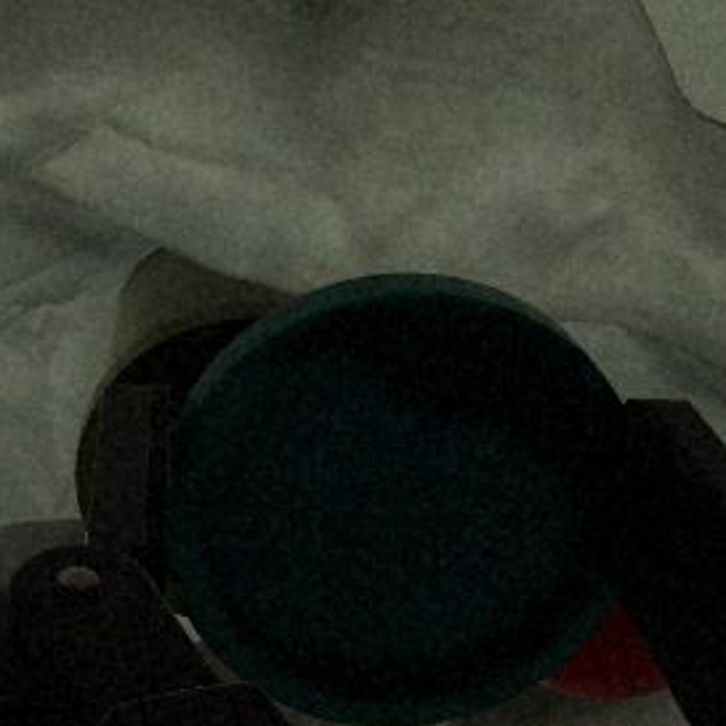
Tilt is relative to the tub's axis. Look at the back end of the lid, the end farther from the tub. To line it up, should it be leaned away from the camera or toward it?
Away

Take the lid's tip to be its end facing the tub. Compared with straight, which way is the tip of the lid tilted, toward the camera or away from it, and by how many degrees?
Away from the camera, 4°

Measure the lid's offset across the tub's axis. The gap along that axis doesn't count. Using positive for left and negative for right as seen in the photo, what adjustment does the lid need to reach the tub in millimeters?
+16 mm

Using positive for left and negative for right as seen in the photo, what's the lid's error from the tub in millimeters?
-16 mm

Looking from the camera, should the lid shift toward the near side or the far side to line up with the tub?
Far side
